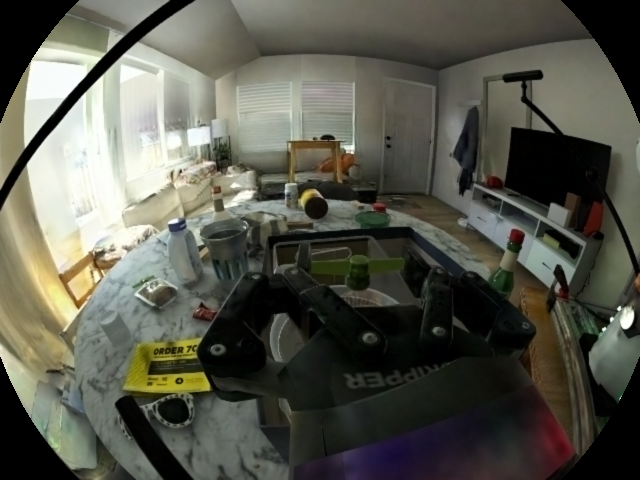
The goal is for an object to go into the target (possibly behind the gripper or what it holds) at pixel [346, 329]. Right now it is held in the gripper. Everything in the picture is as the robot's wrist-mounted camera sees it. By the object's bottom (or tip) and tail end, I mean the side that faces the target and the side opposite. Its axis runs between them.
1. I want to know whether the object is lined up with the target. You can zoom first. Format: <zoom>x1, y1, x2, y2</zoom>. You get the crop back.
<zoom>220, 230, 470, 480</zoom>
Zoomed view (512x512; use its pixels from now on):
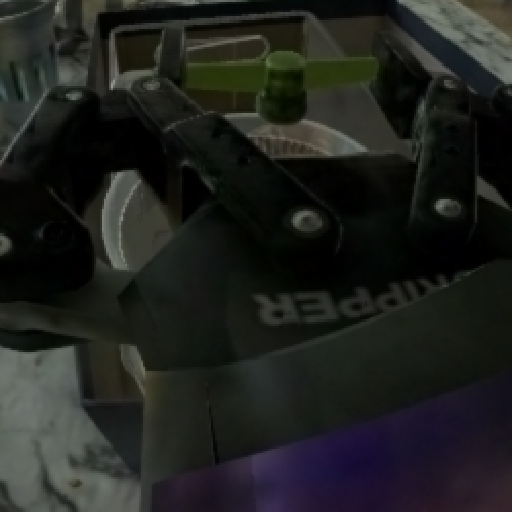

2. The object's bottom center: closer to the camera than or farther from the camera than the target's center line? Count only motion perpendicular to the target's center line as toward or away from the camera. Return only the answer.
farther

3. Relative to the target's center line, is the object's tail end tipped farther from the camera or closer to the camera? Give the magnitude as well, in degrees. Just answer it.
closer, 1°

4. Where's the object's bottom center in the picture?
(281, 113)

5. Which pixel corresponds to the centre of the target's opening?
(258, 203)

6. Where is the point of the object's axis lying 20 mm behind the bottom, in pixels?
(285, 64)

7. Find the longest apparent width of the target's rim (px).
291 px

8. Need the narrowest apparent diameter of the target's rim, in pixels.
216 px

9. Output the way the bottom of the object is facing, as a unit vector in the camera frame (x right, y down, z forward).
[0.01, 0.90, 0.44]

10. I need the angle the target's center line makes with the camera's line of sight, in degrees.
43°

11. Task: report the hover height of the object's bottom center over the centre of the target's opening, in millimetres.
34.6 mm

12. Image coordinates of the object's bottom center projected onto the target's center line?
(265, 132)

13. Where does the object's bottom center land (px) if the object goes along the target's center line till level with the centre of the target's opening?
(273, 183)

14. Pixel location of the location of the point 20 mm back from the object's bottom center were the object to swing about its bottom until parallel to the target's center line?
(285, 64)
